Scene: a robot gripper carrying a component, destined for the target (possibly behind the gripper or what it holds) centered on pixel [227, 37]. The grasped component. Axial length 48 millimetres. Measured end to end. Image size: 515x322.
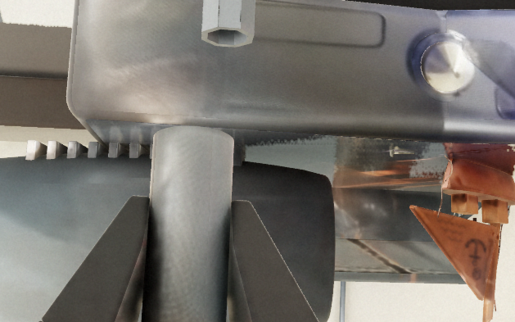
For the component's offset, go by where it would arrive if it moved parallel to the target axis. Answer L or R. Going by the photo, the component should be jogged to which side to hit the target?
R

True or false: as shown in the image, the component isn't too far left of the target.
False

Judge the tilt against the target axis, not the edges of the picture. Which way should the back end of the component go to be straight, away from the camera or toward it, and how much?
Away from the camera, 8 degrees.

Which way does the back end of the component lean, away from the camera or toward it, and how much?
Toward the camera, 8 degrees.

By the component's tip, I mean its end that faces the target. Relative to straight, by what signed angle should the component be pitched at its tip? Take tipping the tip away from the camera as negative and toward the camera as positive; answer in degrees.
+8°

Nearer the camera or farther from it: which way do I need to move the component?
Farther from it.

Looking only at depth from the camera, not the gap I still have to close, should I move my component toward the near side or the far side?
Toward the far side.
